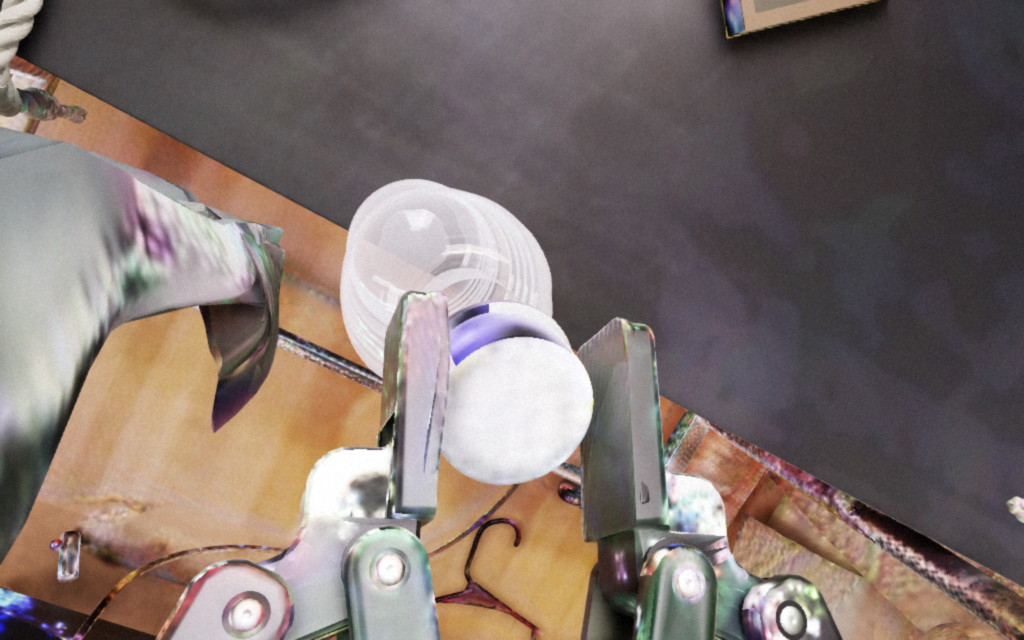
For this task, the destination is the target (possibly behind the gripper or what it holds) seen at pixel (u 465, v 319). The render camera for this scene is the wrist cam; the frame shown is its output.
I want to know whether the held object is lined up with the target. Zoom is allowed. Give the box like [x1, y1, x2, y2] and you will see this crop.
[310, 230, 610, 530]
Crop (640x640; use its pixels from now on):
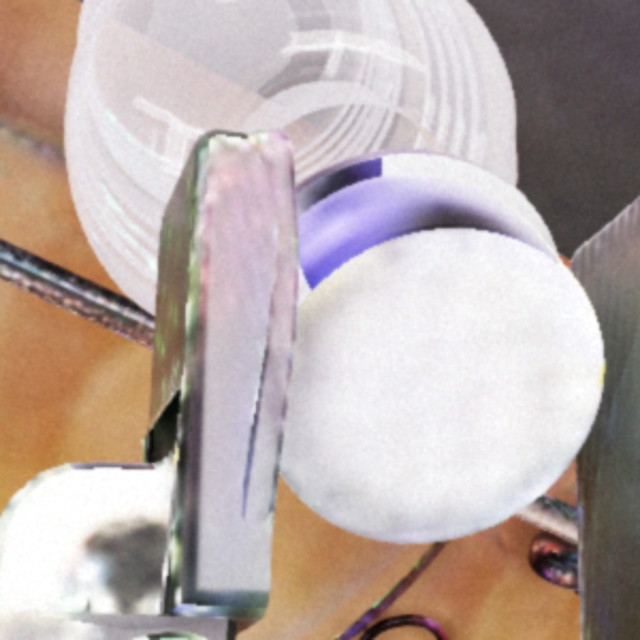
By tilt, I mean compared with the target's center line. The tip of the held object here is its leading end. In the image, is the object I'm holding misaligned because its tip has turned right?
No
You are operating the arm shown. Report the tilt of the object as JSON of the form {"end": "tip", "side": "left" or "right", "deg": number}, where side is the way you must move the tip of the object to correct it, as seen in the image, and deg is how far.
{"end": "tip", "side": "right", "deg": 1.6}
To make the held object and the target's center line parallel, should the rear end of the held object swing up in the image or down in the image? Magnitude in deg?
up, 8.6°
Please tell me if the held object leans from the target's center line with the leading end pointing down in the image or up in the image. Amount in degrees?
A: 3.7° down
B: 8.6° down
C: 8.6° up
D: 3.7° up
C
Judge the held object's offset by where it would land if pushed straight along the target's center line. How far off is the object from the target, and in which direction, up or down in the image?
3 mm down
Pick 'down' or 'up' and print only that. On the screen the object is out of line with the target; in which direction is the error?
down
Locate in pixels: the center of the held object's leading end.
[393, 308]
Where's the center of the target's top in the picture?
[331, 189]
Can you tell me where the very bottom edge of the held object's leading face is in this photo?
[389, 459]
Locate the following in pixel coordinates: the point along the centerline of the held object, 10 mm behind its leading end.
[417, 354]
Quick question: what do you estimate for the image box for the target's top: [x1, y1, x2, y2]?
[175, 35, 480, 337]
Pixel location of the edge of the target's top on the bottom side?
[333, 340]
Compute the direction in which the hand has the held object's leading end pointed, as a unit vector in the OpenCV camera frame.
[-0.23, -0.34, 0.91]
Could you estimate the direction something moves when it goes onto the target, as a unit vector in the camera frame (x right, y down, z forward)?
[-0.20, -0.20, 0.96]
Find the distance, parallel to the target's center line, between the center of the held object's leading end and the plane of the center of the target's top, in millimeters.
Can't tell exactly from nearly end-on: about 37 to 56 mm. A side view would help.
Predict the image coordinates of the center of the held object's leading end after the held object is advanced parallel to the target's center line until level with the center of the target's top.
[333, 216]
